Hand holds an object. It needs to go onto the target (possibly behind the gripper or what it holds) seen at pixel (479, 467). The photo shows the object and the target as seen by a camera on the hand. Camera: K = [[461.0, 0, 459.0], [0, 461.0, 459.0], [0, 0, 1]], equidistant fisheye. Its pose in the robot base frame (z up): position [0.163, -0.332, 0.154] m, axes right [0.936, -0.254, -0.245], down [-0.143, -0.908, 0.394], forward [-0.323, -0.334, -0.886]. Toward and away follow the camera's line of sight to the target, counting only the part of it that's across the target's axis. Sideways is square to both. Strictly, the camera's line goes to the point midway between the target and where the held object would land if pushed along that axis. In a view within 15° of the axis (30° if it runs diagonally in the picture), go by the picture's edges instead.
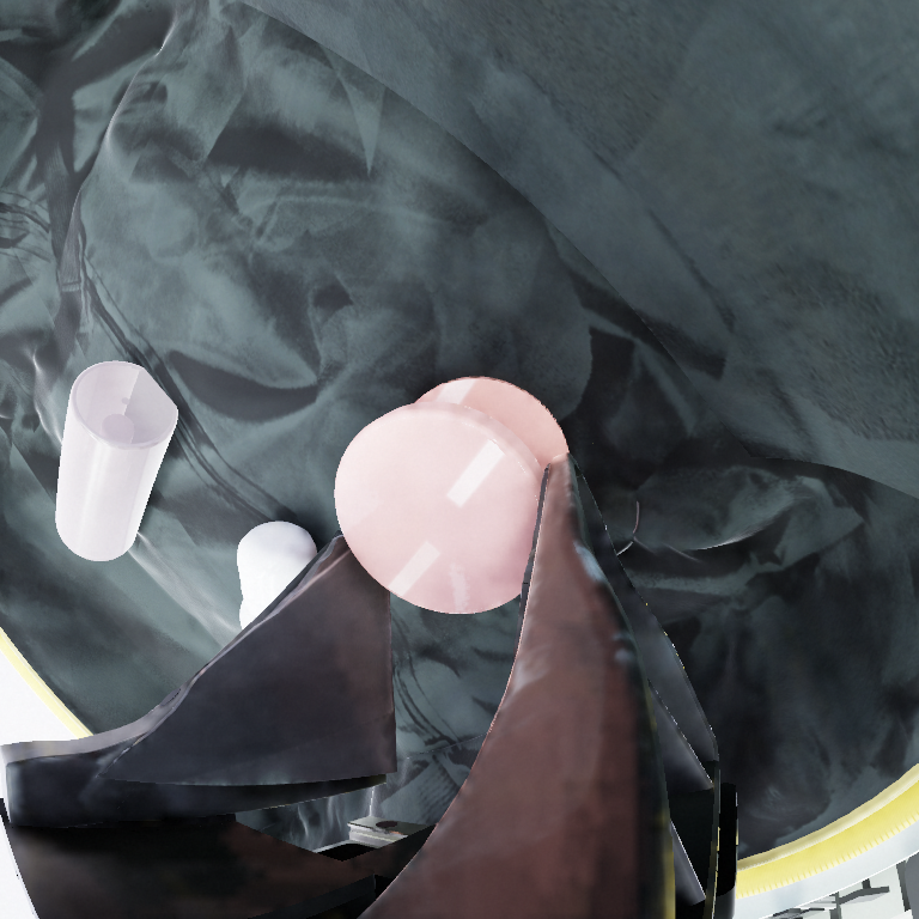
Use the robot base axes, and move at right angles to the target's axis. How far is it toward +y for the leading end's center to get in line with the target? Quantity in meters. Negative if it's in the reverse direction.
-0.0018
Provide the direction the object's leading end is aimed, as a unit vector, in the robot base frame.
[0.05, -0.07, -1.00]
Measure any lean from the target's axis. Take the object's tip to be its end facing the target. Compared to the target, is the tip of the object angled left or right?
Right.
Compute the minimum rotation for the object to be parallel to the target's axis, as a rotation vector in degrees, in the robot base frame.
[4, 3, 0]
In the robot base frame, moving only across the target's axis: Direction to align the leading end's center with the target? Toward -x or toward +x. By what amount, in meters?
+x, 0.0027 m
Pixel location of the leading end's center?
x=443, y=509
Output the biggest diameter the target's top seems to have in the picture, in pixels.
180 px
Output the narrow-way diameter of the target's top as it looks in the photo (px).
160 px
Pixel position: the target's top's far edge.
x=444, y=531
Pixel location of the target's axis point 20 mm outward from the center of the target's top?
x=464, y=496
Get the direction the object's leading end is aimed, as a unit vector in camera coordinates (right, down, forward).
[0.31, -0.34, 0.89]
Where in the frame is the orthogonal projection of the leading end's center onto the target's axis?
x=455, y=514
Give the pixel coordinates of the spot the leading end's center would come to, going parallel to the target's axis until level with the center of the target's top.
x=469, y=463
